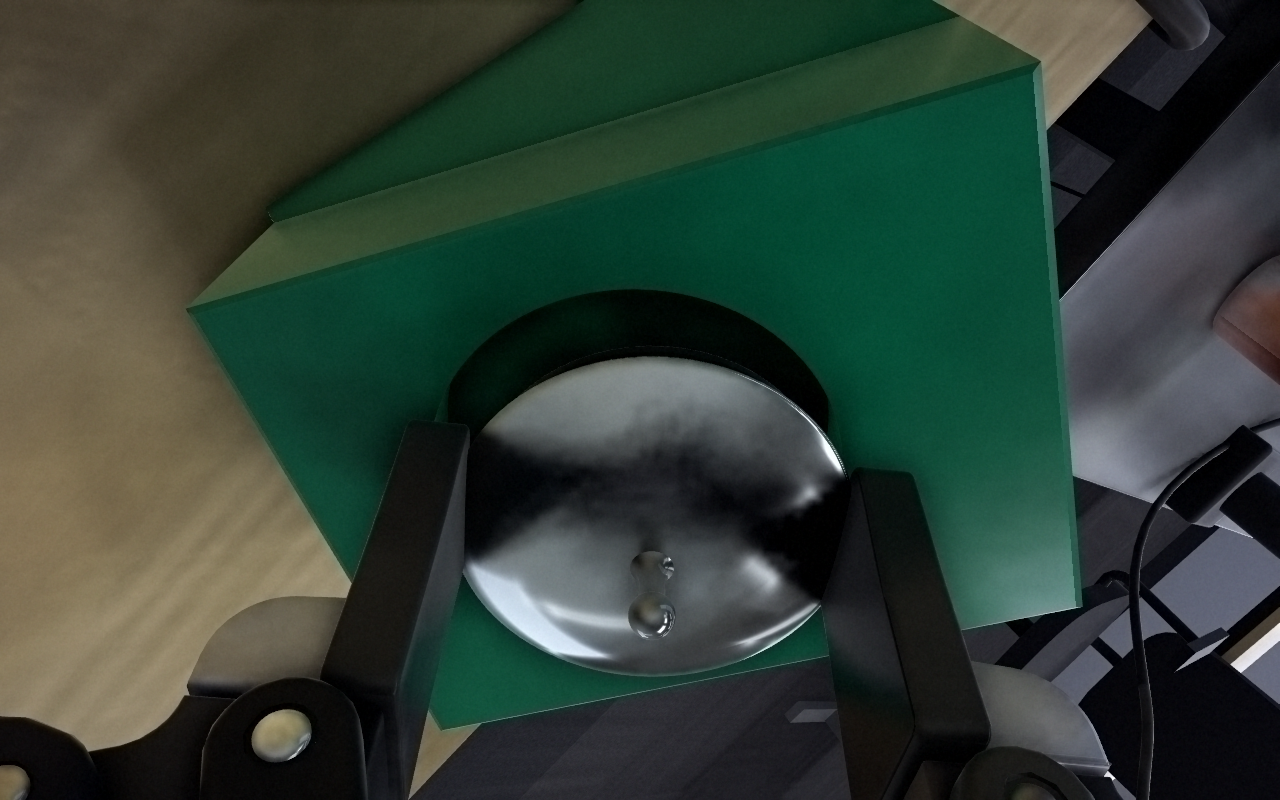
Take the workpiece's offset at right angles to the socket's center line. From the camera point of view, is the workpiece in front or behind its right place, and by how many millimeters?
Behind, 2.7 mm
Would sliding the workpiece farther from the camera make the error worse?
Yes
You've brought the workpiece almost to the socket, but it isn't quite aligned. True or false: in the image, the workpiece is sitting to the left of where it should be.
False
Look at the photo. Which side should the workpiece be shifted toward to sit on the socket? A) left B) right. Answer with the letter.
A
